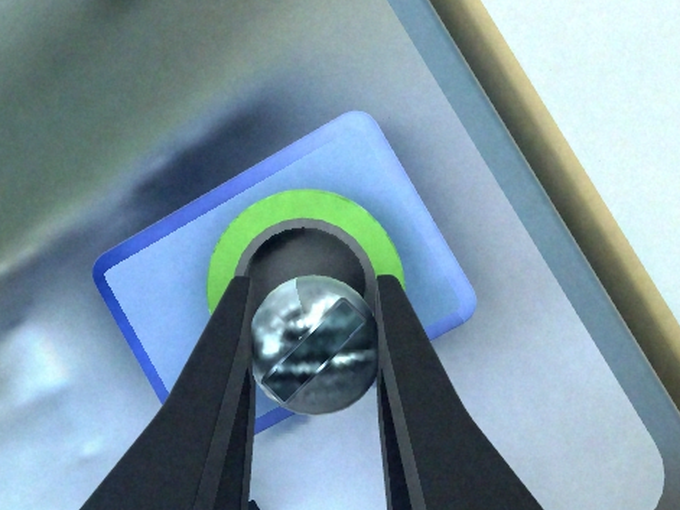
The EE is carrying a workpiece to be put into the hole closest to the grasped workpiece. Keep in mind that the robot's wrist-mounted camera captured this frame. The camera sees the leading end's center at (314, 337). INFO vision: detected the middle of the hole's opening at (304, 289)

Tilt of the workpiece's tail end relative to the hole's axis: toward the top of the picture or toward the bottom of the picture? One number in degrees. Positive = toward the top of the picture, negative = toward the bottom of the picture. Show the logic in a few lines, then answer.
Leading end at (314, 337)
10 mm back along its center line: (313, 349)
If it were straight, that would be at (313, 352)
The difference has a component of 3.2 px toward the top of the picture
At about 5.93 px/mm, that's 3.2 / 5.93 = 0.5 mm
Its tail end leans asin(0.5 / 10) = 3° that way, so its leading end points toward the bottom of the picture
Answer: 3
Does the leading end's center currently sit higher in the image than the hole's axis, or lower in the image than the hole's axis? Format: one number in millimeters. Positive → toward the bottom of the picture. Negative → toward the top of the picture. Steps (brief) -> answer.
Leading end at (314, 337), hole at (304, 289)
Gap along the axis ≈ 4.6 mm
Pushed straight in, it lands at (315, 331)
Its miss has a component of 41.8 px toward the bottom of the picture
Scale that way ≈ 5.27 px/mm
Offset = 41.8 / 5.27 = 7.9 mm
Answer: 7.9
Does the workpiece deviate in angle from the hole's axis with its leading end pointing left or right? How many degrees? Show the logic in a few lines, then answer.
Leading end at (314, 337)
10 mm back along its center line: (313, 349)
If it were straight, that would be at (313, 352)
The difference has a component of 0.7 px right
At about 5.96 px/mm, that's 0.7 / 5.96 = 0.1 mm
Its tail end leans asin(0.1 / 10) = 1° that way, so its leading end points left
Answer: 1° left
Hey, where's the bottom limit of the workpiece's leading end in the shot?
(314, 401)
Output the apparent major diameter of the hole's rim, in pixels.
126
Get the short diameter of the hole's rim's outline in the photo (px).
123
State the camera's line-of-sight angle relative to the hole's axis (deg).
10
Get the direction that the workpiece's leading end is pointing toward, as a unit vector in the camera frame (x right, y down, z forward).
[0.09, 0.04, 1.00]
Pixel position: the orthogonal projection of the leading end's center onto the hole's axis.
(303, 294)
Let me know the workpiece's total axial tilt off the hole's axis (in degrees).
3
